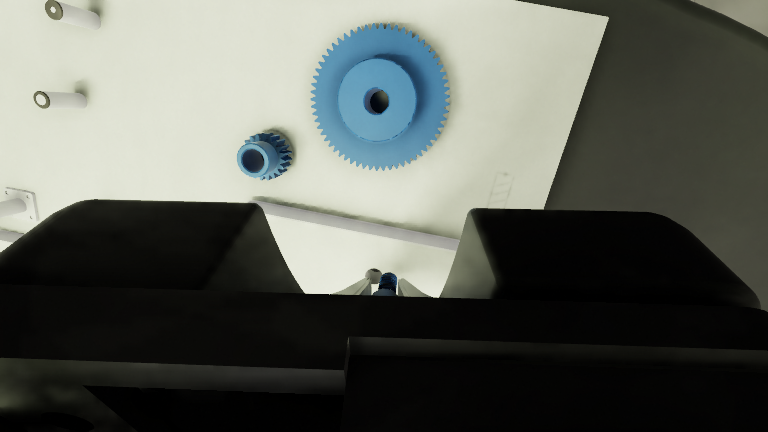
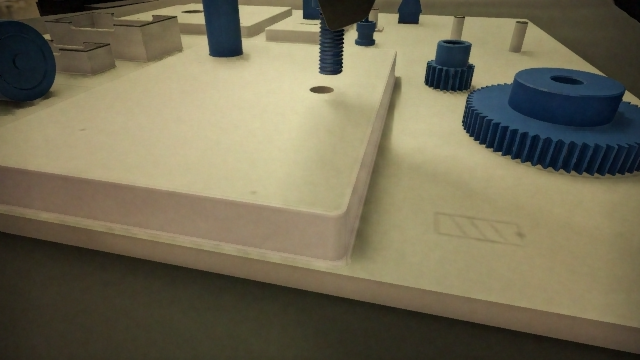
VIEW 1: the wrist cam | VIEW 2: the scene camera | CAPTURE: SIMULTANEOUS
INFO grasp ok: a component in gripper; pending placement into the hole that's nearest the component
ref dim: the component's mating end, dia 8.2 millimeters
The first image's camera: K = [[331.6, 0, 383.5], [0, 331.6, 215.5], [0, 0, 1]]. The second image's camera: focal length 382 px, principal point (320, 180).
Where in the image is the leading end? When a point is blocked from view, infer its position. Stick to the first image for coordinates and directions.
(388, 279)

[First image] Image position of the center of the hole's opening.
(373, 276)

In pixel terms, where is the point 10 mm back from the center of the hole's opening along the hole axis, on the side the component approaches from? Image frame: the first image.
(371, 286)

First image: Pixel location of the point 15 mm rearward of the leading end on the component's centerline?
(386, 295)

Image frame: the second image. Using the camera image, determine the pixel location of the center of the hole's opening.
(321, 89)

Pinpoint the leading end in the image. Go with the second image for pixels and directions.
(330, 72)

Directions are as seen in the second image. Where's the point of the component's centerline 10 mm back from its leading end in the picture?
(331, 41)

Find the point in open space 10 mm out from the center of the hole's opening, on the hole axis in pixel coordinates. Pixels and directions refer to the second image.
(322, 62)

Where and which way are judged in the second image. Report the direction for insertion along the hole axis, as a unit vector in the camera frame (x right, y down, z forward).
[-0.01, 0.86, 0.52]

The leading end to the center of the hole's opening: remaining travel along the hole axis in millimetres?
8.7 mm

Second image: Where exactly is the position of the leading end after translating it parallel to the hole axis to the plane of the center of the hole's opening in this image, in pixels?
(330, 97)

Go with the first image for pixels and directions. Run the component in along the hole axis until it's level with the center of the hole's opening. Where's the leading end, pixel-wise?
(390, 271)

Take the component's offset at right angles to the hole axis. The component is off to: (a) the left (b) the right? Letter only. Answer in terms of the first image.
b

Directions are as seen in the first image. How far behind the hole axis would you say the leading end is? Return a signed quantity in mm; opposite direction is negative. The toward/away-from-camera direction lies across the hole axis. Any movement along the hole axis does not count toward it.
-4.7

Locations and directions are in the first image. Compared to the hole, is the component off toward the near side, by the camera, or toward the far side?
Toward the near side, 4.7 mm.

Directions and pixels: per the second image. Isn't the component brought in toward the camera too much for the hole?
Yes

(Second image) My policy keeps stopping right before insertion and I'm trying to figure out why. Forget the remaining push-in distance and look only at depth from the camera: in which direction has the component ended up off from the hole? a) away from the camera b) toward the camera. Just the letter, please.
b
